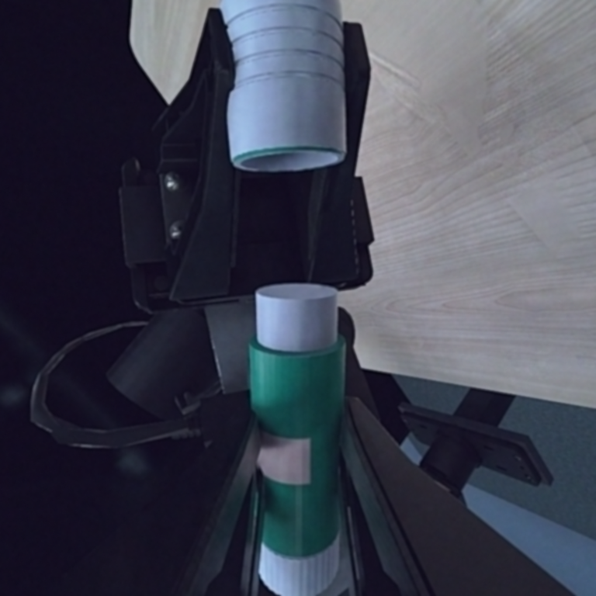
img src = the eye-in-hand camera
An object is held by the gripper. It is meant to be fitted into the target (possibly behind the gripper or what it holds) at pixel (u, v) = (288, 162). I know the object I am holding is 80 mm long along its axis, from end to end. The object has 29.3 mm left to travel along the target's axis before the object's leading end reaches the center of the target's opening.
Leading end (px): (297, 290)
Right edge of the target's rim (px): (337, 159)
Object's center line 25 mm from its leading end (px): (297, 385)
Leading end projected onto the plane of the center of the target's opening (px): (289, 164)
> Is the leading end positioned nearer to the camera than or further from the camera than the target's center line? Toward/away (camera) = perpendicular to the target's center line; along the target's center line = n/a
Further
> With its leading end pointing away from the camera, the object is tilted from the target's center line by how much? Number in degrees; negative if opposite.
-1
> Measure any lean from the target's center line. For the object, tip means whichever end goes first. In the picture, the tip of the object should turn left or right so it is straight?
left
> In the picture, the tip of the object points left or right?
right
